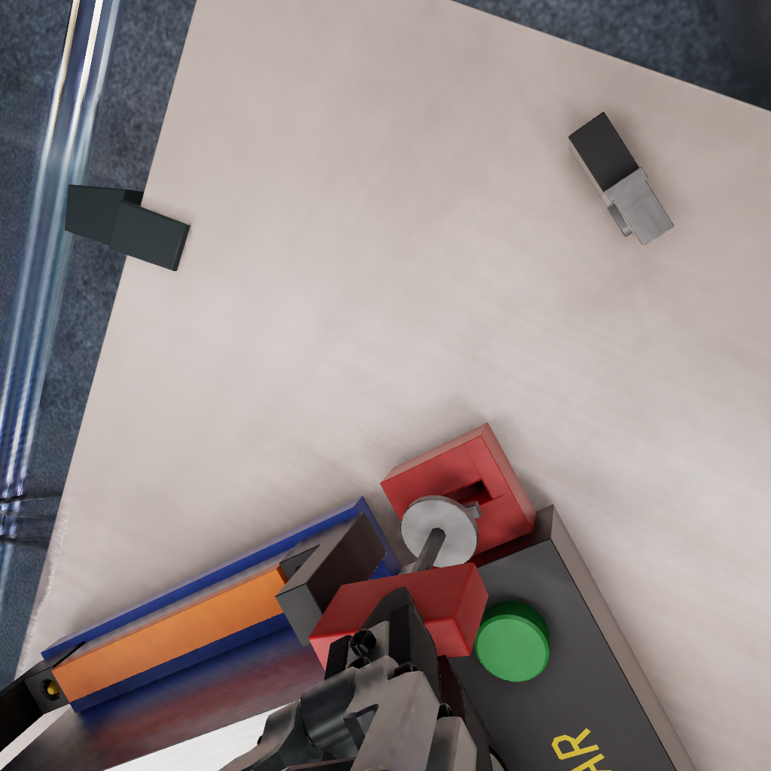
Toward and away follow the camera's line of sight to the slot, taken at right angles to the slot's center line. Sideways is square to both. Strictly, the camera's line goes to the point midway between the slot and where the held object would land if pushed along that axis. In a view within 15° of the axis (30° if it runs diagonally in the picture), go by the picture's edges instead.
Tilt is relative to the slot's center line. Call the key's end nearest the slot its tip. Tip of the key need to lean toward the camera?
No

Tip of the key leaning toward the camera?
Yes

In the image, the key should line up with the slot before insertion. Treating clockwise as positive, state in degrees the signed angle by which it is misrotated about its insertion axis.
+8°

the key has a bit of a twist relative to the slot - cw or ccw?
cw

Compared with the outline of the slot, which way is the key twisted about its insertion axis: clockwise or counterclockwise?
It's twisted clockwise.

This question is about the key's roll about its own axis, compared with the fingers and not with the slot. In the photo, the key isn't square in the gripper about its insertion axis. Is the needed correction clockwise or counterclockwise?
Counterclockwise

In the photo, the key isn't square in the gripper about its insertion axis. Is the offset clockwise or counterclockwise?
Clockwise

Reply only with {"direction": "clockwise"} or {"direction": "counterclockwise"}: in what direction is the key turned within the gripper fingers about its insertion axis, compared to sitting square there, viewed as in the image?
{"direction": "clockwise"}
